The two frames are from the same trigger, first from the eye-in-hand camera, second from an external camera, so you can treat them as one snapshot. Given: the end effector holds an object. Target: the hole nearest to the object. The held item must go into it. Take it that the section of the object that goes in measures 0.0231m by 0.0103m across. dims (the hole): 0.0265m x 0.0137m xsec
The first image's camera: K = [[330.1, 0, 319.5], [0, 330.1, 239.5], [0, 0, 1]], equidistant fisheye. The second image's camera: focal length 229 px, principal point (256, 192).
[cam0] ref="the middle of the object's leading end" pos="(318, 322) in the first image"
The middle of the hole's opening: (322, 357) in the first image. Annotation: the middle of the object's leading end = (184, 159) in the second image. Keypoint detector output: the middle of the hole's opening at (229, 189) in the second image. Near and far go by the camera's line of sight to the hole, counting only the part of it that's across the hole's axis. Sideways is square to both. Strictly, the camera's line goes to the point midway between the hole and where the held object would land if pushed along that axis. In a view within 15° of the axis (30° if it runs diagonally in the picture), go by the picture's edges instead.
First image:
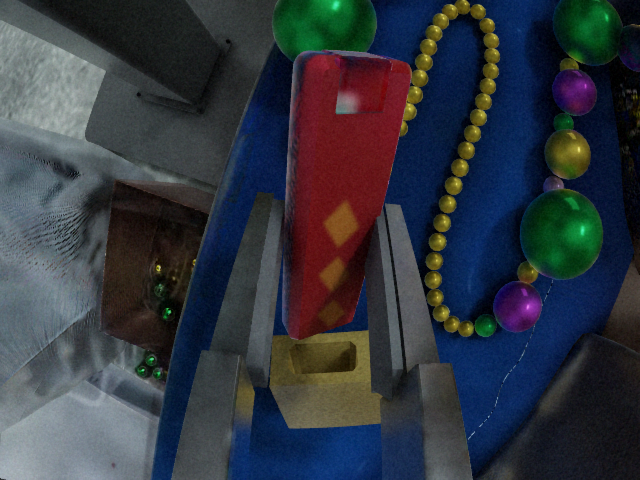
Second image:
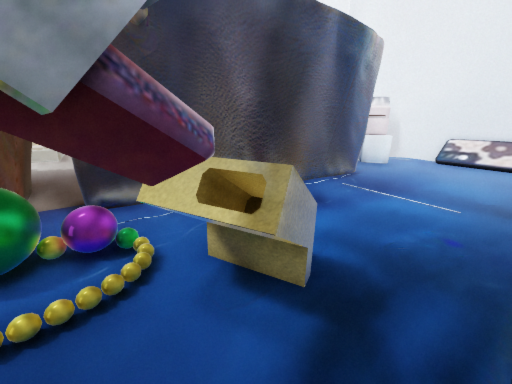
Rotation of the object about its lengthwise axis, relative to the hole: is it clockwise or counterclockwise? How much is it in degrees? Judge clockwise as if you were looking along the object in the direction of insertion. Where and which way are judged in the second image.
Counterclockwise, 25°
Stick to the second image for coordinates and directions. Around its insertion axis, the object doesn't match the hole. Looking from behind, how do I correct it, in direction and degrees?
Clockwise by 25°
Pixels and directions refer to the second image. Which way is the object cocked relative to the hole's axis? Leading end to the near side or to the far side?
Near side
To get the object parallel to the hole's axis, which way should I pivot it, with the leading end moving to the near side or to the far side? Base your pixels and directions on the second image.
Far side
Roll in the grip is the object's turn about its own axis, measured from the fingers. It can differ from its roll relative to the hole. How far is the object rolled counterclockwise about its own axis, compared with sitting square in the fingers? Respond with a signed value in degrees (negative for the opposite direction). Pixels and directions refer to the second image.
27
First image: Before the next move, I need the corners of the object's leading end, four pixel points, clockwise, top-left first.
(281, 321), (340, 302), (354, 322), (292, 344)
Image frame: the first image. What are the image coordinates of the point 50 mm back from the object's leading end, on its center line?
(338, 189)
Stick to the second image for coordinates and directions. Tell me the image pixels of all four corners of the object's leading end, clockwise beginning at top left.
(157, 160), (217, 126), (219, 159), (155, 189)
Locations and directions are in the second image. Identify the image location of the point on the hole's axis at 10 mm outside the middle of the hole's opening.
(213, 179)
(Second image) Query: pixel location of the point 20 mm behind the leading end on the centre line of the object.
(102, 114)
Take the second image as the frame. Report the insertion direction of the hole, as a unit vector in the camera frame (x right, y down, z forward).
[0.39, 0.28, 0.88]
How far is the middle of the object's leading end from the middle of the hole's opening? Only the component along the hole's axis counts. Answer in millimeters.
23.7 mm
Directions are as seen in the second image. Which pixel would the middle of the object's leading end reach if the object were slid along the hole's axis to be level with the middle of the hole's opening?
(229, 187)
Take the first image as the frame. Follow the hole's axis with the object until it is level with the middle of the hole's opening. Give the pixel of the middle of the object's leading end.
(322, 358)
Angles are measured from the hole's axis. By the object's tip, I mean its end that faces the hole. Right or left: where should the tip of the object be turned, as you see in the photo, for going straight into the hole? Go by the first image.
right
